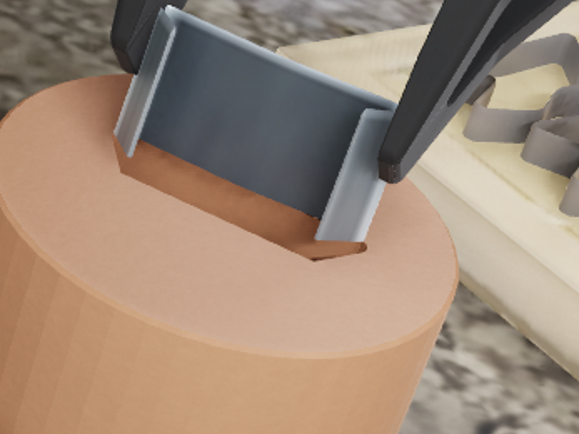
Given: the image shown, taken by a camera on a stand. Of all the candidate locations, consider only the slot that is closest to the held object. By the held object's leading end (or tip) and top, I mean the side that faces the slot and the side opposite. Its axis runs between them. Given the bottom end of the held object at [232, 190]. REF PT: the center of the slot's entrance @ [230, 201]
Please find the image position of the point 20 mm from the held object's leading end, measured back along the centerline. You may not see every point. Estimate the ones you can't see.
[271, 82]

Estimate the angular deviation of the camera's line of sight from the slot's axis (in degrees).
59°

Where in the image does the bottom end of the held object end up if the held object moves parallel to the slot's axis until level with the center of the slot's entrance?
[226, 205]

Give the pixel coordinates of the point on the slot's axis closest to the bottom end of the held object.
[235, 185]

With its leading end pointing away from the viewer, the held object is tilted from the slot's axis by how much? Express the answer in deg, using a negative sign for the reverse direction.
-12

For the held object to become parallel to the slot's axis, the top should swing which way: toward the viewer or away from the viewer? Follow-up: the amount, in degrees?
Toward, 12°

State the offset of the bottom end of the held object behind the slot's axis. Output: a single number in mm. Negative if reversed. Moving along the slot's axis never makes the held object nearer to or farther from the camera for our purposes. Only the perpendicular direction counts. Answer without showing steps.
-2

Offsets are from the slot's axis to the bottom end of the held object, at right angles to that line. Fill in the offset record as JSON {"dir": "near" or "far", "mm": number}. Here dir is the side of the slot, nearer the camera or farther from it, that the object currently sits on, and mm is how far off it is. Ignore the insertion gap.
{"dir": "near", "mm": 2}

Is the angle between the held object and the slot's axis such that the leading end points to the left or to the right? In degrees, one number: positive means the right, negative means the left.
-2
